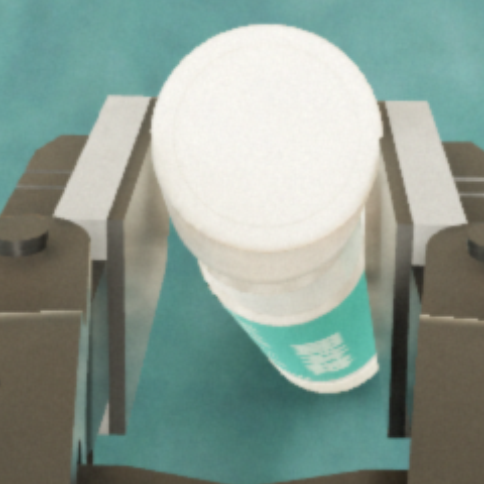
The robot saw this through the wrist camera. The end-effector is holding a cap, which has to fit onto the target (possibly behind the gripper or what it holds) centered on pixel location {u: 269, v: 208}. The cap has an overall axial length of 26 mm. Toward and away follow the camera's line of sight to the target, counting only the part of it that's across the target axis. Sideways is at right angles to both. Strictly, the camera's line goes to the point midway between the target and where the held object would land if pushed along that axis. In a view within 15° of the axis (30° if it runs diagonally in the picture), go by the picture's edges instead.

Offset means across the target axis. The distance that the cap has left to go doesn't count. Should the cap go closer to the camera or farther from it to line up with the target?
Closer
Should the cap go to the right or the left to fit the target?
It should go to the left.
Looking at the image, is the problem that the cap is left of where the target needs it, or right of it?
It's right of it.
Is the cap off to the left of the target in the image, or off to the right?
It's off to the right.
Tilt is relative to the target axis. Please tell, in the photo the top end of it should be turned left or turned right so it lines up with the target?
left
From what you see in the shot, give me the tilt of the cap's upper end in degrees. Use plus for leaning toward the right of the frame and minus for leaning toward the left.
5°
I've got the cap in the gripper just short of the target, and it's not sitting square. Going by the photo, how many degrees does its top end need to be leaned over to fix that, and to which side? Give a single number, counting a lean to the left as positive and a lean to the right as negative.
5°
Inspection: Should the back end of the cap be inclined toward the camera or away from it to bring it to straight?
The back end should be inclined 8° away from the camera.
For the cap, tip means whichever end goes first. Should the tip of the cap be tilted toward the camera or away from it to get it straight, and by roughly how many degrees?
Toward the camera, 8°
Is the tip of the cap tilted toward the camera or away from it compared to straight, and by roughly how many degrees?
Away from the camera, 8°
